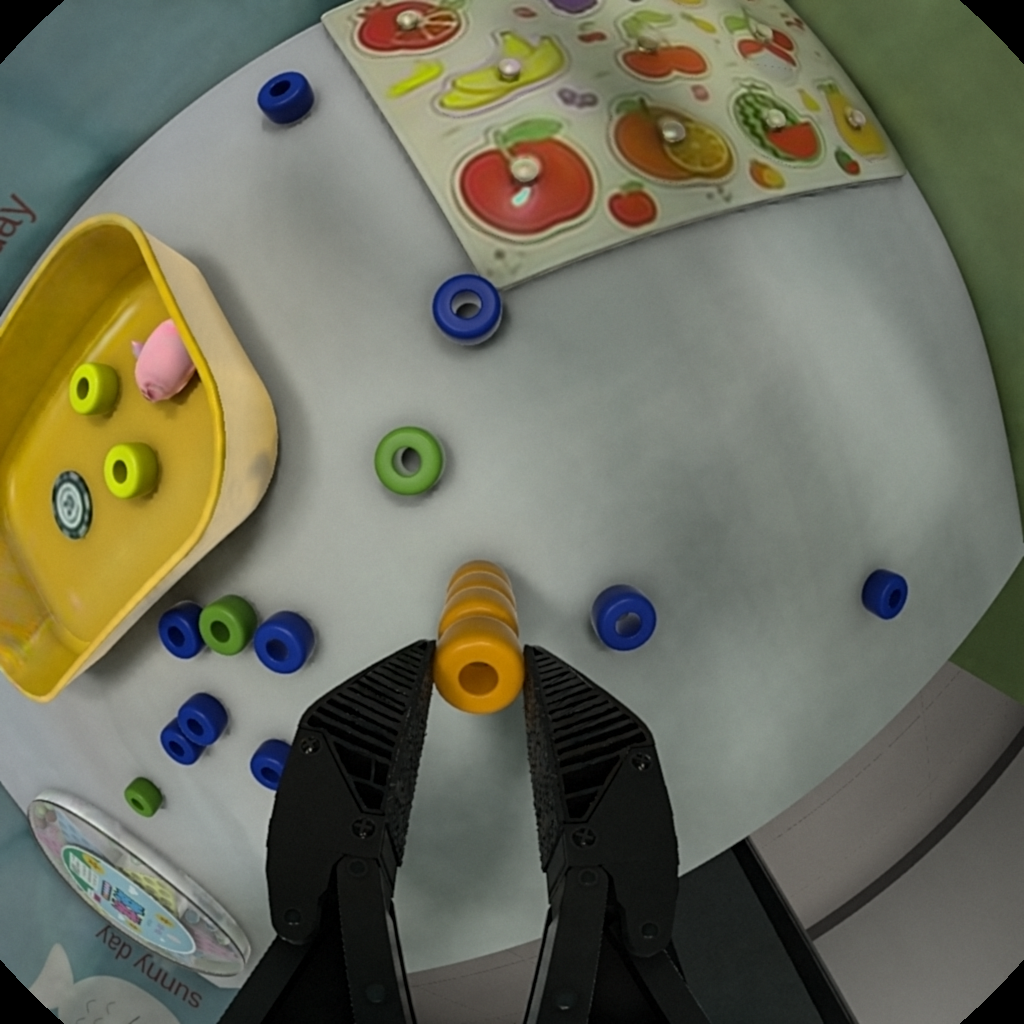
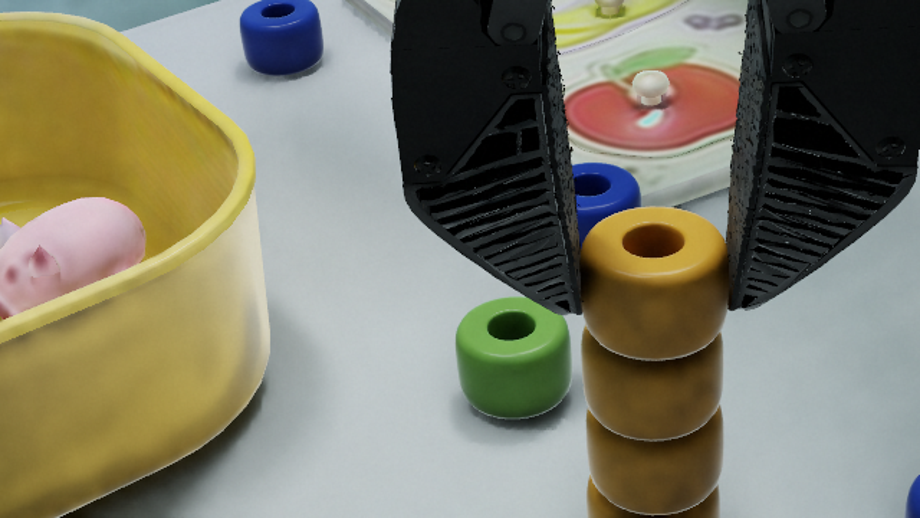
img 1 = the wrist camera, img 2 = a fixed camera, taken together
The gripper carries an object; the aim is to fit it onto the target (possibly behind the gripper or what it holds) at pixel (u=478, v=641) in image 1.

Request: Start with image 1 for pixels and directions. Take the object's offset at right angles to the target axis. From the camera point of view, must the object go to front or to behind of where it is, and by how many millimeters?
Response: To front, 2 mm
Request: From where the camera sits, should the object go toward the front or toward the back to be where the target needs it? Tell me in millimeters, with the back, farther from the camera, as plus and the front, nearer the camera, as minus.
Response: -2 mm
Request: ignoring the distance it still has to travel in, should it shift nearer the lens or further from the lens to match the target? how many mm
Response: nearer the lens, 2 mm
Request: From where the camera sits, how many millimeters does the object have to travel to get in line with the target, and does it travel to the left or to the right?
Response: 1 mm, to the left
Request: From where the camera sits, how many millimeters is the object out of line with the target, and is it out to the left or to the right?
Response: 1 mm, to the right
